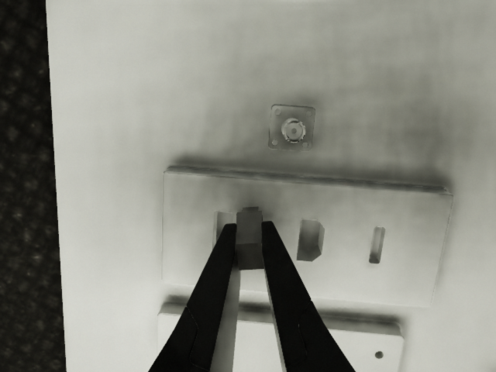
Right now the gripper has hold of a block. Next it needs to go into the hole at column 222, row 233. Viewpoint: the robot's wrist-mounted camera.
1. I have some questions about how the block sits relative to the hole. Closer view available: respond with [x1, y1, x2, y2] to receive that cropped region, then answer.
[180, 180, 310, 310]
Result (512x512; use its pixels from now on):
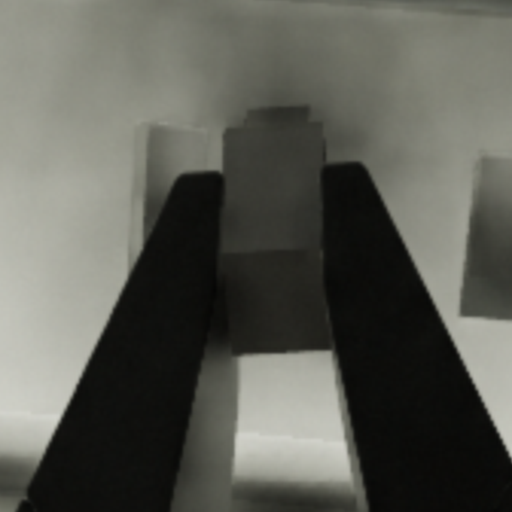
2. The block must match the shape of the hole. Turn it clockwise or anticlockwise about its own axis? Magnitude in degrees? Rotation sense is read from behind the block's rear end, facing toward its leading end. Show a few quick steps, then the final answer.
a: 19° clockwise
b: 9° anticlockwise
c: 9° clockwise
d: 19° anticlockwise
Across its leading end, its midline runs from [254, 193] to [316, 189]
Matched to the hole, that would run from [254, 188] to [316, 193]
So it's rolled about 9° anticlockwise
=> c
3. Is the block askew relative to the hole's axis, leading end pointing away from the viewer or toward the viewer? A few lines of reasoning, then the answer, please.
Leading end at [285, 191]
20 mm back along its center line: [279, 273]
If it were straight, that would be at [276, 267]
The difference has a component of 5.5 px away from the viewer
At about 10.34 px/mm, that's 5.5 / 10.34 = 0.5 mm
Its rear end leans asin(0.5 / 20) = 1° that way, so its leading end points toward the viewer
=> Toward
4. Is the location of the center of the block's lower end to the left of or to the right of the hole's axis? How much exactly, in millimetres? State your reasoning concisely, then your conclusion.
Leading end at [285, 191], hole at [167, 212]
Gap along the axis ≈ 2.0 mm
Pushed straight in, it lands at [286, 184]
Its miss has a component of 109.8 px to the right
Scale that way ≈ 9.42 px/mm
Offset = 109.8 / 9.42 = 11.7 mm
=> Right, 11.7 mm
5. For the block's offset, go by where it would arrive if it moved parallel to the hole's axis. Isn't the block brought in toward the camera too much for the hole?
Yes
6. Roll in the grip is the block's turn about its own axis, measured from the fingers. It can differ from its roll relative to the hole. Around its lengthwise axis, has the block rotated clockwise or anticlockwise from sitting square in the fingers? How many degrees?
0°
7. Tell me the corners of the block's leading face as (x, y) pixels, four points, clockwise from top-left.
[246, 109], [310, 104], [323, 270], [262, 274]
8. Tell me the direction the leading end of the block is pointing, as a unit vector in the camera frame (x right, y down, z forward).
[0.04, -0.26, 0.97]
